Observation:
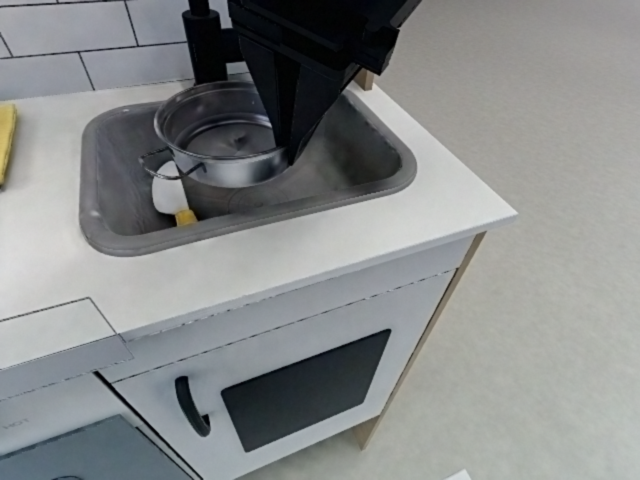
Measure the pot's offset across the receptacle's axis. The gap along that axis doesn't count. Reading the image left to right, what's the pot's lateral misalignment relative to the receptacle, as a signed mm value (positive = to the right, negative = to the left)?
-8.4 mm
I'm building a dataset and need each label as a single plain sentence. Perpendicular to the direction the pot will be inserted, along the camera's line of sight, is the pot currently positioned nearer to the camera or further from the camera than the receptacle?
It is positioned nearer to the camera.
